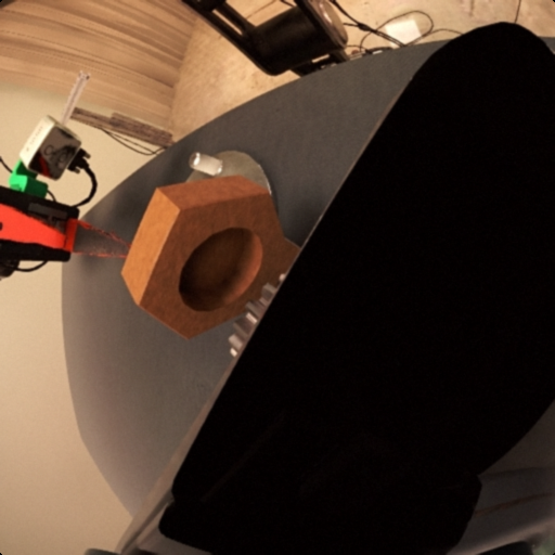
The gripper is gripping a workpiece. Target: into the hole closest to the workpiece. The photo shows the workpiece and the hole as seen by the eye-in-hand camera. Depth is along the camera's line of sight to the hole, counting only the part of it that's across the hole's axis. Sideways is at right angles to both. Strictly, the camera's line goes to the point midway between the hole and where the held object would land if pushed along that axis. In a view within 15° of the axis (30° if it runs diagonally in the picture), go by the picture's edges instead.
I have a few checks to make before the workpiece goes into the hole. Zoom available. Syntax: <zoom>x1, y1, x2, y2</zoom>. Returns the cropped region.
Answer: <zoom>90, 190, 330, 430</zoom>
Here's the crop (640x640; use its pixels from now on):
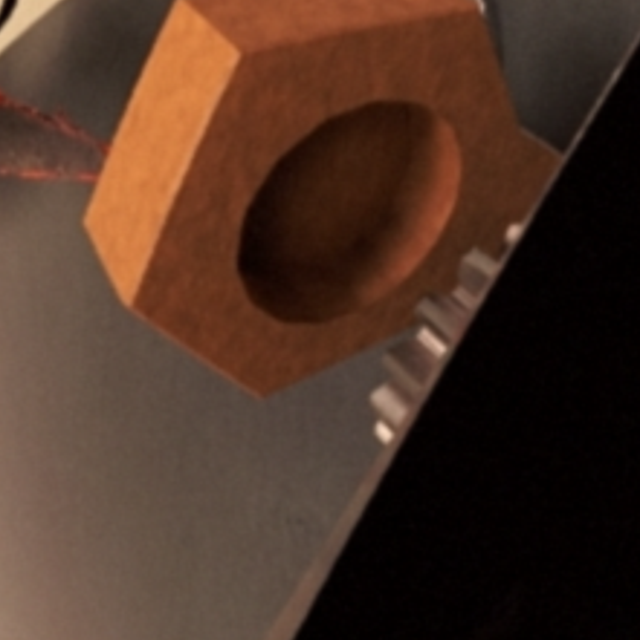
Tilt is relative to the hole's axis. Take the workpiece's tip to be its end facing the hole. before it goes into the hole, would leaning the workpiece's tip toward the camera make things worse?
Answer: yes
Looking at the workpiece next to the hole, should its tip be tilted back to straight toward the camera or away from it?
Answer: Its tip should be tilted back away from the camera.
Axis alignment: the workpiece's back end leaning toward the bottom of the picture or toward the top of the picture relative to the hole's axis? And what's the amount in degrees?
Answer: up, 2.3°
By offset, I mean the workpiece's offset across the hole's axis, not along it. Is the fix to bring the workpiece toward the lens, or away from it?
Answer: Toward the lens, 6 mm.
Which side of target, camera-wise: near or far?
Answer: Far.
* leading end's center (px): (480, 335)
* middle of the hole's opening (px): (357, 220)
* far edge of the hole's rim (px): (410, 272)
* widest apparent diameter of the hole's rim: 266 px
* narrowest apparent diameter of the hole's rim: 173 px
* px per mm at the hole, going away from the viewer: 4.0
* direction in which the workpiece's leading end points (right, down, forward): [-0.70, -0.54, 0.47]
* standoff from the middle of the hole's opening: 27 mm
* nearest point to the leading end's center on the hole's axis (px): (464, 324)
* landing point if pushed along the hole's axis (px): (376, 234)
